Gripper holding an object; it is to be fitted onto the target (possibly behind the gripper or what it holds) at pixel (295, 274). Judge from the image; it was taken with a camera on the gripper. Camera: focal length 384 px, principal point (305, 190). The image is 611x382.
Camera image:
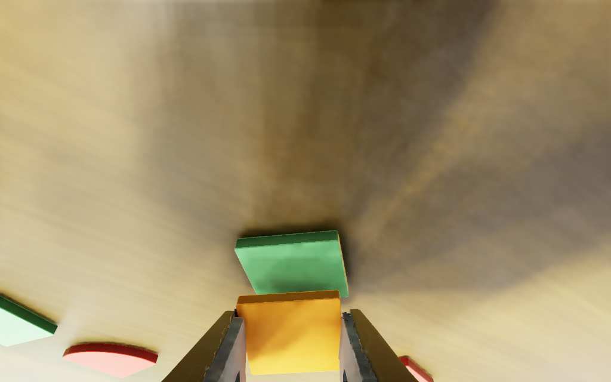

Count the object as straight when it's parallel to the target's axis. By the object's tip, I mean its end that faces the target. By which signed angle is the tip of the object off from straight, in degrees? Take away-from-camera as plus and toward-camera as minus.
+18°

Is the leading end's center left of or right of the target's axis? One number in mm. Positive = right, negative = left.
0.4

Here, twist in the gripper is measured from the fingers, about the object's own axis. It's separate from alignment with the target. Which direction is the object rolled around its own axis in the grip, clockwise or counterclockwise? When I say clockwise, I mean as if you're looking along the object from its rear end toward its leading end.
counterclockwise

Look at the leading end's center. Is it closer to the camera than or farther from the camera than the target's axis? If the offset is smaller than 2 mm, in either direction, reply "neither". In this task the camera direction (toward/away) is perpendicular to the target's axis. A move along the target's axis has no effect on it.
farther

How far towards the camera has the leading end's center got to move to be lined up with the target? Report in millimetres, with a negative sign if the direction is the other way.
11.1

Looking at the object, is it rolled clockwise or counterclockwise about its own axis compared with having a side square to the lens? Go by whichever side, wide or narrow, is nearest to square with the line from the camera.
counterclockwise

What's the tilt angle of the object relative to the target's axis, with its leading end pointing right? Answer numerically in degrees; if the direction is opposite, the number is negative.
0

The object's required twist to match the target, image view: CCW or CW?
CCW

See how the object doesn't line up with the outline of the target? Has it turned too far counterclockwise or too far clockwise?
clockwise
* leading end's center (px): (293, 329)
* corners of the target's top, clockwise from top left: (233, 249), (338, 240), (349, 297), (260, 302)
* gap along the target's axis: 9.0 mm
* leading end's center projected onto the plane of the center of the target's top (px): (295, 297)
